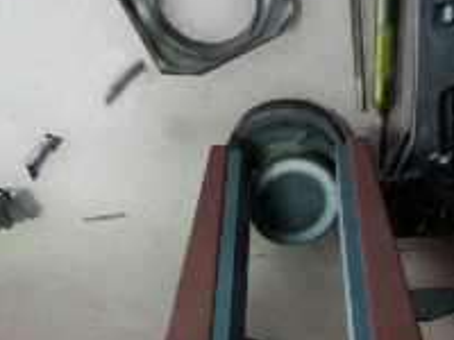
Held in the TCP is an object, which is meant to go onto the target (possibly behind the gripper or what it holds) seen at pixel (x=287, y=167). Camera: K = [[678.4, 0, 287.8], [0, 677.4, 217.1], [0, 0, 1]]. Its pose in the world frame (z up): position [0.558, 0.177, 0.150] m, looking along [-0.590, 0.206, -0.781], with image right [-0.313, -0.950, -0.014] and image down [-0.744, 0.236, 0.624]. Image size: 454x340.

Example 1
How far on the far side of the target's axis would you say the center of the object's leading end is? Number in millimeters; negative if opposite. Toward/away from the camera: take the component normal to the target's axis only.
+4.8
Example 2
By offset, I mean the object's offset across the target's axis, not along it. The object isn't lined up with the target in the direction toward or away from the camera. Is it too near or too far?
Too far
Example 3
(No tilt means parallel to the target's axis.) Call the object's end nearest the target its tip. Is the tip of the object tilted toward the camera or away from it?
away
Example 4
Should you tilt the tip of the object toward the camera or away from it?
toward
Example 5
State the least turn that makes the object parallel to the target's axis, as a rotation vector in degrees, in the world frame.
[-6, -21, 0]
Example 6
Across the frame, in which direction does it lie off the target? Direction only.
right
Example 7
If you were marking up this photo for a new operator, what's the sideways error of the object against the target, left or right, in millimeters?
Right, 1.8 mm
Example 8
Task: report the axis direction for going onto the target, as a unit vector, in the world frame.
[0.00, 0.00, -1.00]
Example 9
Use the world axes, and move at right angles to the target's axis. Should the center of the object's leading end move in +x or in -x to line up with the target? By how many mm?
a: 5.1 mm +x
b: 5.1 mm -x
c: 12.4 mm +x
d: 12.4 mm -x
a
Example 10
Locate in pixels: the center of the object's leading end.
[293, 198]
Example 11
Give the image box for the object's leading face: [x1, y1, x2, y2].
[246, 152, 341, 243]
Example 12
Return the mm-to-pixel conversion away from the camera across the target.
3.2
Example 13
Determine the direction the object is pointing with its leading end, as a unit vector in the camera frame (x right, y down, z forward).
[0.02, -0.29, 0.96]
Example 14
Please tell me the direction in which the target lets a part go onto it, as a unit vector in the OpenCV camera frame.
[0.01, -0.62, 0.78]
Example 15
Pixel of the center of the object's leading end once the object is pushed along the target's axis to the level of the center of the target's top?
[294, 183]
